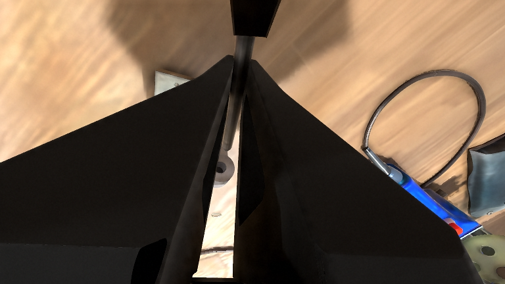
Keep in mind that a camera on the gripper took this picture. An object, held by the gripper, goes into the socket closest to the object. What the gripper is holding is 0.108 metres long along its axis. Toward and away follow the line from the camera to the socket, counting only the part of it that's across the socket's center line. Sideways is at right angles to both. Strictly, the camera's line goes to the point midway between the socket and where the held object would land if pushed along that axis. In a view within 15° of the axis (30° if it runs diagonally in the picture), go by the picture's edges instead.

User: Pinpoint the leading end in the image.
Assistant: [226, 149]
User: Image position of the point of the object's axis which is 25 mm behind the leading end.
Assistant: [229, 128]
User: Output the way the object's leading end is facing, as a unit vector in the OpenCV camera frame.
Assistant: [-0.19, 0.53, 0.83]
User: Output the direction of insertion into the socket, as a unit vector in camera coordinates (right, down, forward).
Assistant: [-0.34, 0.44, 0.83]
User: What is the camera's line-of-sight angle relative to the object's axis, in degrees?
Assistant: 30
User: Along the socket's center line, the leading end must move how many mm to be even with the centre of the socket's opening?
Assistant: 13 mm
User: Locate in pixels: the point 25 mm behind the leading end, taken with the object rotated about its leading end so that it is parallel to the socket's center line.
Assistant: [235, 132]
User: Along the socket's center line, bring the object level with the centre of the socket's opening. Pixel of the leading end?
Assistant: [222, 157]
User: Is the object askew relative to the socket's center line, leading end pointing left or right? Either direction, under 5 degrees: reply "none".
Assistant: right
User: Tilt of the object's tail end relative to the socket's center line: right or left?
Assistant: left
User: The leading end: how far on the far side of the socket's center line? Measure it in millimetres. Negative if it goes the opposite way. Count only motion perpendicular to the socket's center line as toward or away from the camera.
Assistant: 8
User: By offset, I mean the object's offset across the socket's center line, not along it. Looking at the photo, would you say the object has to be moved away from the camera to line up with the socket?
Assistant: No
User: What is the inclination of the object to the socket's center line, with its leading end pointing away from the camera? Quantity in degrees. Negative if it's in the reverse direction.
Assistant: -1
